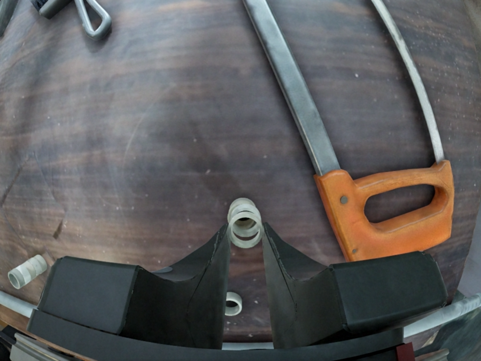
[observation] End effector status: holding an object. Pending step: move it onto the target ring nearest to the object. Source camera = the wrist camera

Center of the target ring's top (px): (245, 222)
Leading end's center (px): (245, 227)
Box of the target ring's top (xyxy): [229, 207, 261, 237]
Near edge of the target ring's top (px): (245, 207)
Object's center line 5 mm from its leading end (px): (245, 229)
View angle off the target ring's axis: 20 degrees
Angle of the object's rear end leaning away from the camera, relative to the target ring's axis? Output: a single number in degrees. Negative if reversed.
-9
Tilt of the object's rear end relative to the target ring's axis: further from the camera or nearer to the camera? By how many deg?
9 degrees nearer
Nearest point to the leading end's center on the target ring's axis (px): (245, 227)
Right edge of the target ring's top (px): (261, 222)
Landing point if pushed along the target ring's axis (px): (245, 223)
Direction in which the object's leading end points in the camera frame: [0.04, -0.02, 1.00]
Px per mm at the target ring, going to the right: 1.5
